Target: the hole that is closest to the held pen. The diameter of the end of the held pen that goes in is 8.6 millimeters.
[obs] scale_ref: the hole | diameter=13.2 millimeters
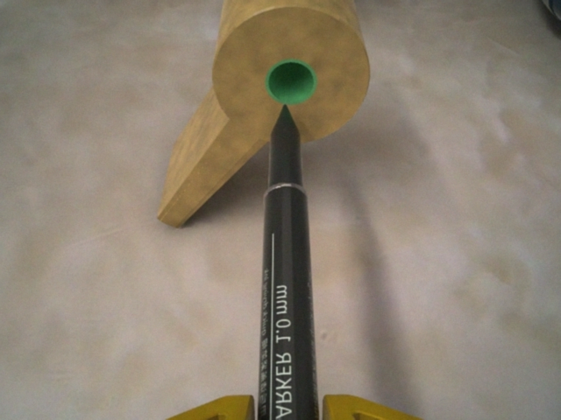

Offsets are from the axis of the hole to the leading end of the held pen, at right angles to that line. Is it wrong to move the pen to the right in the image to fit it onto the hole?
No
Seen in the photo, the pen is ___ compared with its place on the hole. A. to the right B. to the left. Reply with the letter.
B
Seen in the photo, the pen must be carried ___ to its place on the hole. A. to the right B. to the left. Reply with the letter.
A
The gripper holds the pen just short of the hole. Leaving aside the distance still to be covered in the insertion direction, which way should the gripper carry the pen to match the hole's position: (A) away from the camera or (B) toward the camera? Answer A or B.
B
